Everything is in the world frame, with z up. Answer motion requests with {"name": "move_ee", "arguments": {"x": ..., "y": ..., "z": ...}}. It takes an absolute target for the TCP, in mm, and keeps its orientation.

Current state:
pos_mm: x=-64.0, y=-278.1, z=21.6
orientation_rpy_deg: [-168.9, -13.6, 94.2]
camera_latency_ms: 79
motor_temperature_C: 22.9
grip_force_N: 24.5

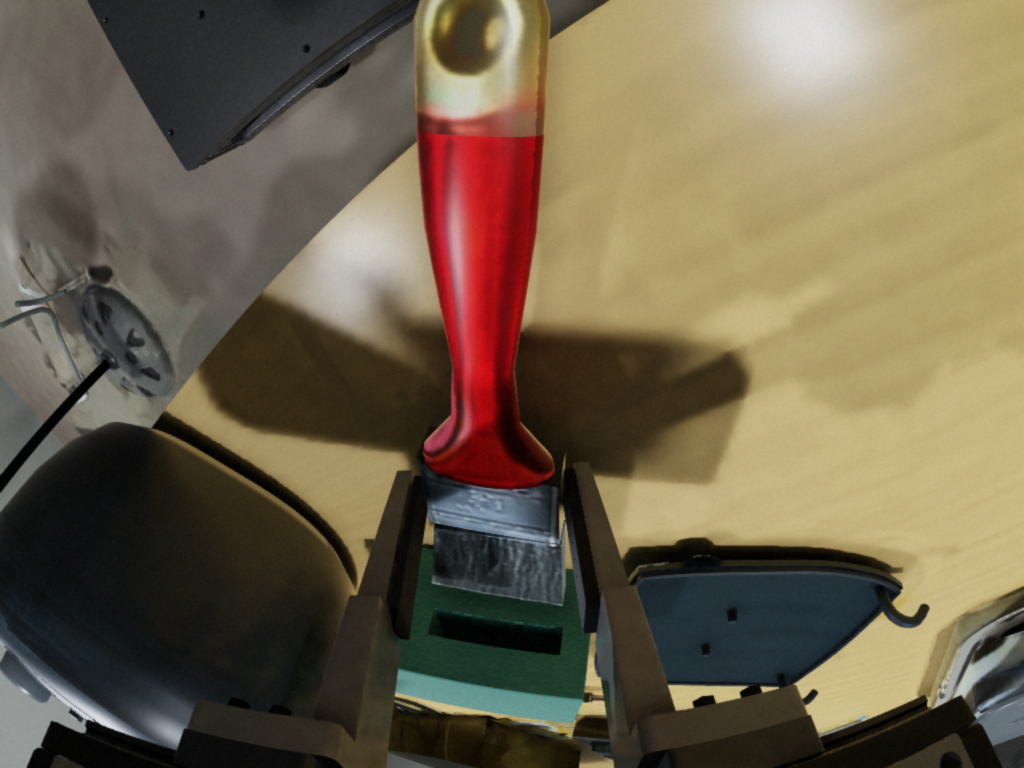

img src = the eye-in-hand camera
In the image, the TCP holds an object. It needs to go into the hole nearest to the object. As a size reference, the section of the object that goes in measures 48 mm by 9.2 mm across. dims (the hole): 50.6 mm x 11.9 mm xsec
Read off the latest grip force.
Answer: 24.5 N
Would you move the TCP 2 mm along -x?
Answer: {"name": "move_ee", "arguments": {"x": -66.0, "y": -278.1, "z": 21.6}}
